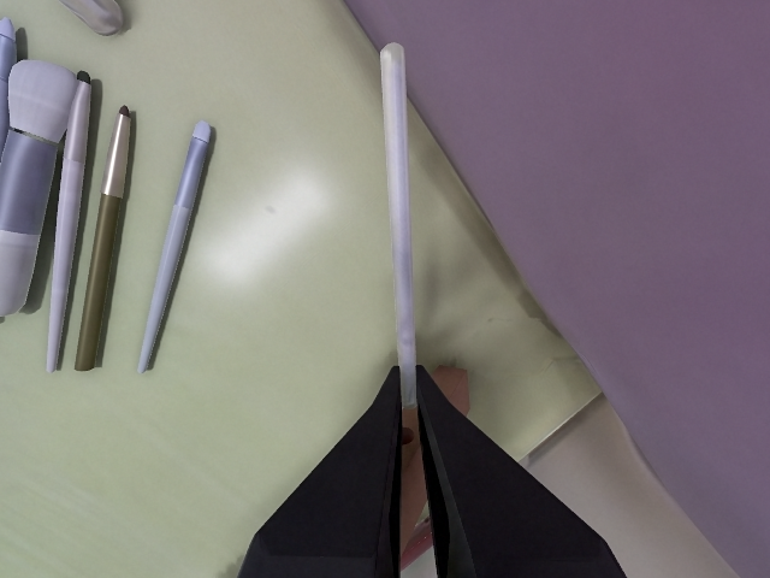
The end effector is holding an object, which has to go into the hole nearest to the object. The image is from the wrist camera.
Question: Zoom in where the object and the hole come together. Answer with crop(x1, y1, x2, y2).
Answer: crop(350, 330, 500, 480)
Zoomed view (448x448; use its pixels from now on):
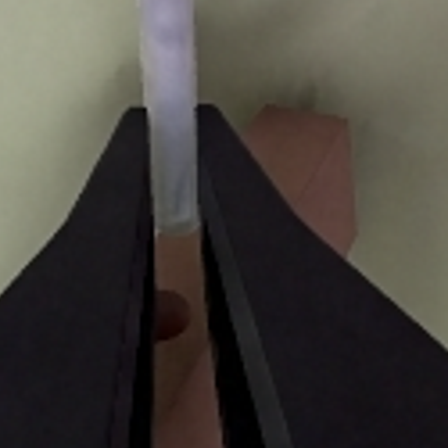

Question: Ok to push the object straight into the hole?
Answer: No. Tilt the object's back end 3° to the left and 7° away from the viewer, pivoting on its leading end. Move the object 4.7 mm to the left. Then push it straight in.

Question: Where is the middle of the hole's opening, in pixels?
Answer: (156, 314)

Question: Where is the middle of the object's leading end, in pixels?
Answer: (176, 224)

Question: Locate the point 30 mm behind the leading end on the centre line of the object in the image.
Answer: (167, 46)

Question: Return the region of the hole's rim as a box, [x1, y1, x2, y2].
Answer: [121, 289, 191, 342]

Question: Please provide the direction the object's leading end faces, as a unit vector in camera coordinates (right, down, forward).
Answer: [0.07, 0.95, 0.29]

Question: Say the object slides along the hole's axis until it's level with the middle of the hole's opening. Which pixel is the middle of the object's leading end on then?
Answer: (186, 313)

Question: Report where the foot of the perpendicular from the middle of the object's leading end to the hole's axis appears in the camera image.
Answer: (144, 225)
